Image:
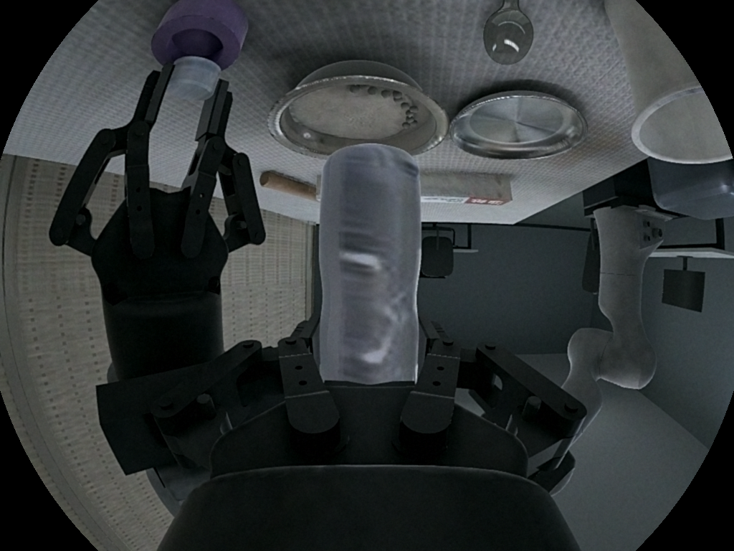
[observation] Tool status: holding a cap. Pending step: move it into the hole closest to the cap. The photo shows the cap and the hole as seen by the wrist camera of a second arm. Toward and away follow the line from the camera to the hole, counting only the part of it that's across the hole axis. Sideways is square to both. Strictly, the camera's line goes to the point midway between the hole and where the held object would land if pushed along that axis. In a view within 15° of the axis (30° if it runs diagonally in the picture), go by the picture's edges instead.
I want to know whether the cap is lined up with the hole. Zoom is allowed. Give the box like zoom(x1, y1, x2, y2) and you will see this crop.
zoom(120, 20, 240, 140)
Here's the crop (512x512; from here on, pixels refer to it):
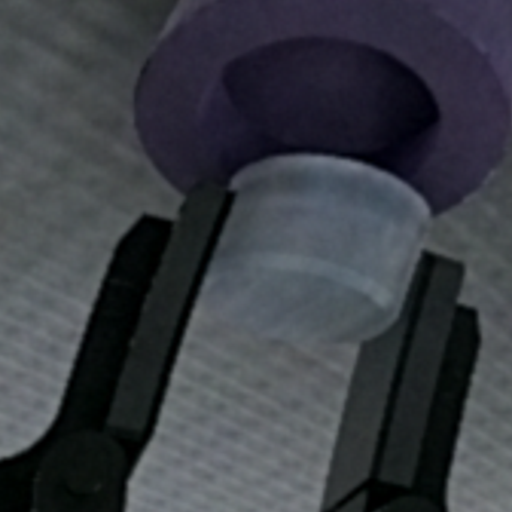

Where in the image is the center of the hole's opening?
(317, 125)

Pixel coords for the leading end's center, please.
(329, 206)

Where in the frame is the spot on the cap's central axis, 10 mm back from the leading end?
(307, 266)

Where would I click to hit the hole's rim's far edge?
(291, 198)

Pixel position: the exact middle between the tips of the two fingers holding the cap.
(299, 281)

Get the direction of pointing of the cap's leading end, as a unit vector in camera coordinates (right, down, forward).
[0.19, -0.96, -0.20]

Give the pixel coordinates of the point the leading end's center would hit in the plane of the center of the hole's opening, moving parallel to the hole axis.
(336, 188)

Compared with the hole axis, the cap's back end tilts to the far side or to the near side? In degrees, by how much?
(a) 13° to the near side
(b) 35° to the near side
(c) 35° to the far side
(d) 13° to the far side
d

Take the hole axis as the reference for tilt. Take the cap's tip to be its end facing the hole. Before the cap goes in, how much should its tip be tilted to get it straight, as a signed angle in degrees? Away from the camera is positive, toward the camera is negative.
+13°

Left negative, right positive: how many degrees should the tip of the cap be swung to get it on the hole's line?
-2°

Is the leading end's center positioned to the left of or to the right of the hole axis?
Right

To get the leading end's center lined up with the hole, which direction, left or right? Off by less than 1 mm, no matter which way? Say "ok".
Left

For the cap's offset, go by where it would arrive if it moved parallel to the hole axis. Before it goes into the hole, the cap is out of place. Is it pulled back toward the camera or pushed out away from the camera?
Pushed out
